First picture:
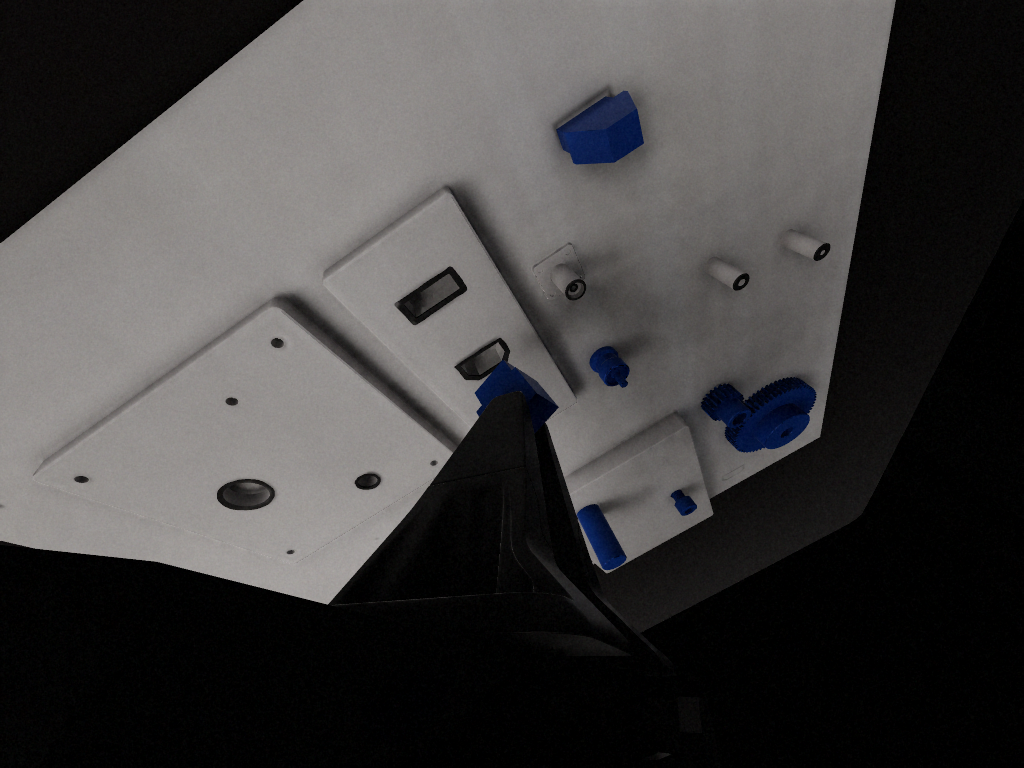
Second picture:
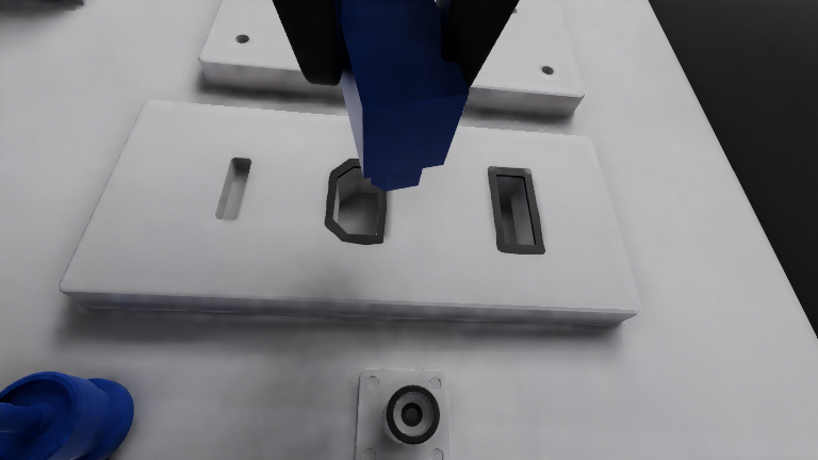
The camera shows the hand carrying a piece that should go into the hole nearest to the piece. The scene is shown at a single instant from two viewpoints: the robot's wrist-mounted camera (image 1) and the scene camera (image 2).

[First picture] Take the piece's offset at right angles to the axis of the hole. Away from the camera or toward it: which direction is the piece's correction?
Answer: Away from the camera.
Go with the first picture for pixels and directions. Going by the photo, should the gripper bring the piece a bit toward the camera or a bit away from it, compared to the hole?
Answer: A bit away from the camera, 5.7 mm.
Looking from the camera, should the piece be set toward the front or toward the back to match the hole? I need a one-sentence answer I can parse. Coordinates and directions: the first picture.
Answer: It should be set toward the back.
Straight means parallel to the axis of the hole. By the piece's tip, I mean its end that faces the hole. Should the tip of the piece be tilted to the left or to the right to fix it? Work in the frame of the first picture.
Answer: The tip should be tilted to the right.
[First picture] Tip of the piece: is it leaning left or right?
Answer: Left.
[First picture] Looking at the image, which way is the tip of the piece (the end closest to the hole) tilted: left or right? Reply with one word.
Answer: left
